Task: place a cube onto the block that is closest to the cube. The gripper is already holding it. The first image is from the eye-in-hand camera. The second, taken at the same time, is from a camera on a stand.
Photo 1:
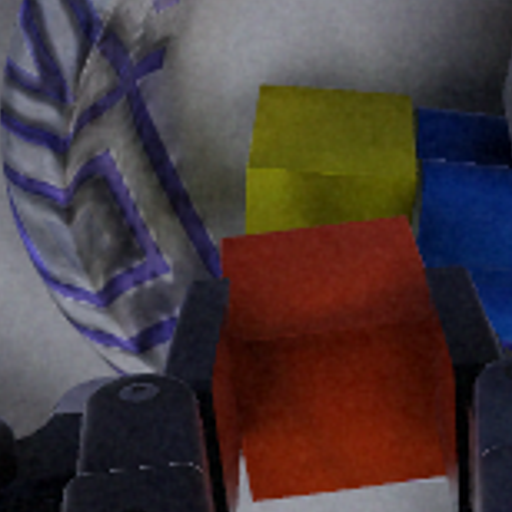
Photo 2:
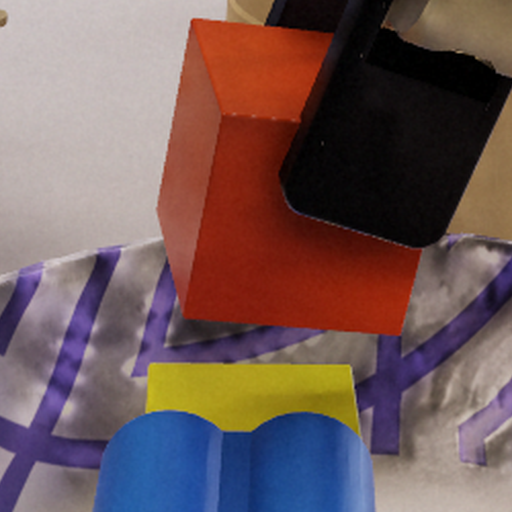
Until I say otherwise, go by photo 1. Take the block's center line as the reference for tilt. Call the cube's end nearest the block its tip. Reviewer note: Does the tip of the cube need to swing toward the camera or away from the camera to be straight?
The tip needs to swing 9° toward the camera.

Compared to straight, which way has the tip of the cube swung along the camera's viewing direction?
Away from the camera

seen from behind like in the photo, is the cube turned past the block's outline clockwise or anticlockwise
anticlockwise

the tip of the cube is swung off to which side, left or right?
left

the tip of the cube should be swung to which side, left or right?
right

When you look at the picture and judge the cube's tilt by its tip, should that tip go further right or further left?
The tip should go further right.

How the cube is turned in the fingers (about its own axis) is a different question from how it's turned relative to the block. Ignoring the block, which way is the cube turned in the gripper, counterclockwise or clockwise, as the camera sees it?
It's turned counterclockwise in the gripper.

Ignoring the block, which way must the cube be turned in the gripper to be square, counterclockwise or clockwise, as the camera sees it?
It must be turned clockwise in the gripper.

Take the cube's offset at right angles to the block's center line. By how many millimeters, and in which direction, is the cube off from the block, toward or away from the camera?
2.7 mm toward the camera

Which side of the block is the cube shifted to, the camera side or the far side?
The camera side, 2.7 mm.
